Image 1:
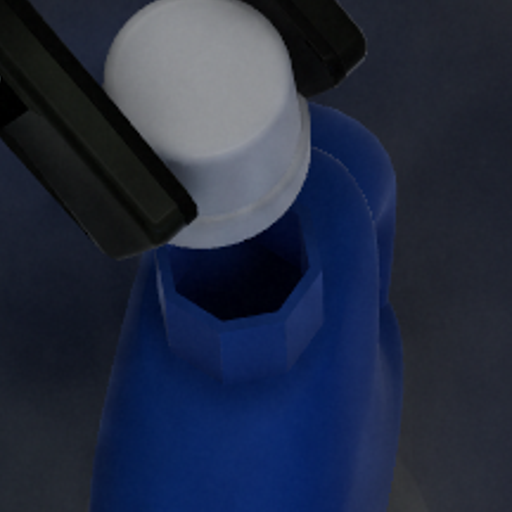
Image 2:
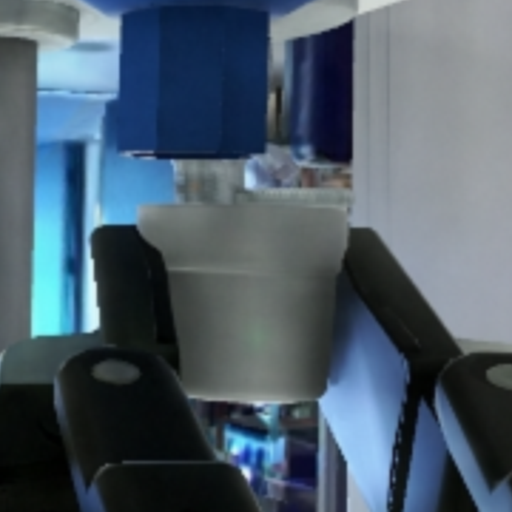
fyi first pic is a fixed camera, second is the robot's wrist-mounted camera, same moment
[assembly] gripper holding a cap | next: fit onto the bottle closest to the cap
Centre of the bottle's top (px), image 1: (238, 253)
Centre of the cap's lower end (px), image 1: (202, 148)
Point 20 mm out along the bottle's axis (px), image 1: (234, 189)
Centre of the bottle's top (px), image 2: (192, 156)
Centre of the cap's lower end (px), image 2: (241, 206)
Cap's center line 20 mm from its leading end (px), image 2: (237, 368)
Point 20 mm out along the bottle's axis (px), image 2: (189, 308)
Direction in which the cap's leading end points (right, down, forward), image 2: [0.03, -1.00, 0.01]
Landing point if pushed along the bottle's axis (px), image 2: (242, 151)
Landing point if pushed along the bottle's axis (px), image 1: (204, 170)
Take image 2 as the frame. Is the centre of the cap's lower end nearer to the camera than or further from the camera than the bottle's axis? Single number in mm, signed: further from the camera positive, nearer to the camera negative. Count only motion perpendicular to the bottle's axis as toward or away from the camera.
-9.4
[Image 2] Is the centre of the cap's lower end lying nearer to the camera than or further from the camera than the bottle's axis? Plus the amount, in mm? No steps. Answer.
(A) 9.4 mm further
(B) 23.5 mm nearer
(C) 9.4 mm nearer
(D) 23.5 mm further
C
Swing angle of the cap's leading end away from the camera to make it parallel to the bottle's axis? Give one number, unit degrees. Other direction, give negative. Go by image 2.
0
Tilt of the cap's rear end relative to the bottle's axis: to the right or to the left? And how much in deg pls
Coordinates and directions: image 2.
0°
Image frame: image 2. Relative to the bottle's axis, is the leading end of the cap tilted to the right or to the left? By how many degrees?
0°
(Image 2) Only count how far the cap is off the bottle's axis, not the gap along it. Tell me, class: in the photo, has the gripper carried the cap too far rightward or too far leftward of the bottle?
It has carried it too far rightward.
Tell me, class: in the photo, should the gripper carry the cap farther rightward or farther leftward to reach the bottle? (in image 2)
It should carry it farther leftward.
